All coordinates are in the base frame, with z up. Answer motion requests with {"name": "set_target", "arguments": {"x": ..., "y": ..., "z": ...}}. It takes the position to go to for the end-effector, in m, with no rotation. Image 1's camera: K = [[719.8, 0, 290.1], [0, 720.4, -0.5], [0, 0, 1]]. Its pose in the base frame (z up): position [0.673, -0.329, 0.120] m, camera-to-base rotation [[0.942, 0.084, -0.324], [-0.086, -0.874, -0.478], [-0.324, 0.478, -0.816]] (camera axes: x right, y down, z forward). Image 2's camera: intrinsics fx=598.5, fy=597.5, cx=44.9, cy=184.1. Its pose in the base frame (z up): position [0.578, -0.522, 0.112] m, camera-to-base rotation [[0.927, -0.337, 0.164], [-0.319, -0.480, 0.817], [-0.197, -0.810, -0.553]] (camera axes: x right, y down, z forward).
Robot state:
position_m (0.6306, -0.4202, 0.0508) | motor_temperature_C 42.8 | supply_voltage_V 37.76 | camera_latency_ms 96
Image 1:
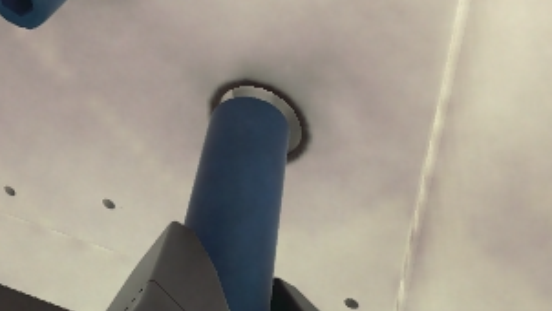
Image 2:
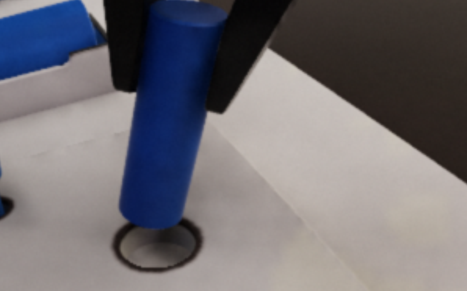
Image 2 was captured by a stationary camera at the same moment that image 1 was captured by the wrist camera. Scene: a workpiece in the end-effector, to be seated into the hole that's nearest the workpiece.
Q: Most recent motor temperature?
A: 42.8 C
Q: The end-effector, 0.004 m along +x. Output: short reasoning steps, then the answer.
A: Now at (0.6306, -0.4202, 0.0508)
Move by (0.0040, 0.0000, 0.0000)
x: 0.6306 + 0.0040 = 0.6346
y: -0.4202 + 0.0000 = -0.4202
z: 0.0508 + 0.0000 = 0.0508
So: {"name": "set_target", "arguments": {"x": 0.6346, "y": -0.4202, "z": 0.0508}}
